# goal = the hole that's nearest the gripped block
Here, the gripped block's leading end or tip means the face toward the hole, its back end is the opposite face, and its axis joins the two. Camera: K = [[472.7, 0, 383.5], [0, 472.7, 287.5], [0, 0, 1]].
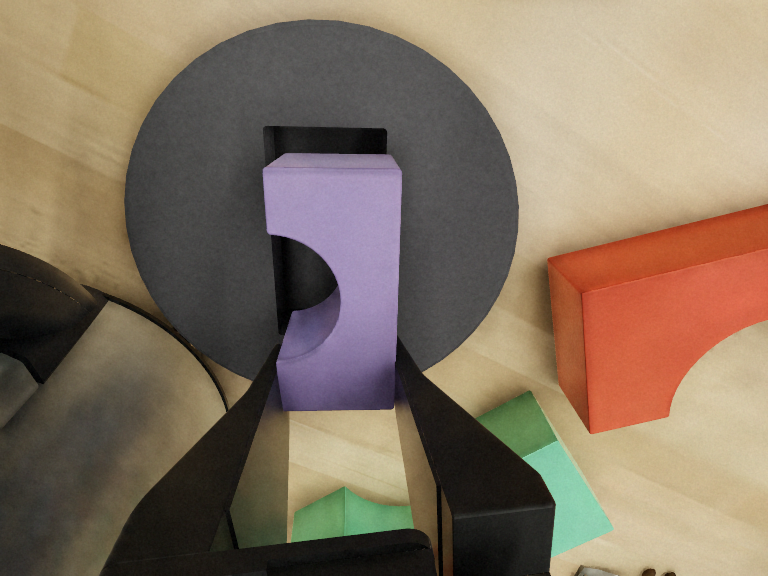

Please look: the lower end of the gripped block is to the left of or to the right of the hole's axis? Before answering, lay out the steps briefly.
Leading end at [339, 261], hole at [328, 241]
Gap along the axis ≈ 6.3 mm
Pushed straight in, it lands at [340, 254]
Its miss has a component of 13.3 px to the right
Scale that way ≈ 2.74 px/mm
Offset = 13.3 / 2.74 = 4.9 mm
Answer: right
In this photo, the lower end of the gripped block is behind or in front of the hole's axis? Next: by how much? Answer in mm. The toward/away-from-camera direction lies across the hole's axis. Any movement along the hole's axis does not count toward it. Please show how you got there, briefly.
Leading end at [339, 261], hole at [328, 241]
Gap along the axis ≈ 6.3 mm
Pushed straight in, it lands at [340, 254]
Its miss has a component of 12.5 px away from the viewer
Scale that way ≈ 2.55 px/mm
Offset = 12.5 / 2.55 = 4.9 mm
Answer: behind, 4.9 mm
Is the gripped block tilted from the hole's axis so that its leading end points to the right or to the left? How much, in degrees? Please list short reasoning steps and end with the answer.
Leading end at [339, 261]
30 mm back along its center line: [336, 292]
If it were straight, that would be at [337, 299]
The difference has a component of 2.1 px to the left
At about 3.34 px/mm, that's 2.1 / 3.34 = 0.6 mm
Its back end leans asin(0.6 / 30) = 1° that way, so its leading end points to the right
Answer: right, 1°
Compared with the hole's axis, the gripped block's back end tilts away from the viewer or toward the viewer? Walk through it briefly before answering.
If it were straight, the gripped block would be seen about 23° from end-on
It's seen about 18° from end-on
Its back end leans 23 - 18 = 5° toward the viewer, so its leading end points away from the viewer
Answer: toward
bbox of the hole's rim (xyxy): [262, 125, 387, 335]
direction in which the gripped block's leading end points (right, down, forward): [-0.05, -0.36, 0.93]
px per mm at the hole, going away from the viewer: 2.6
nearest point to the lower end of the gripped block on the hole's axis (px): [327, 247]
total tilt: 4°
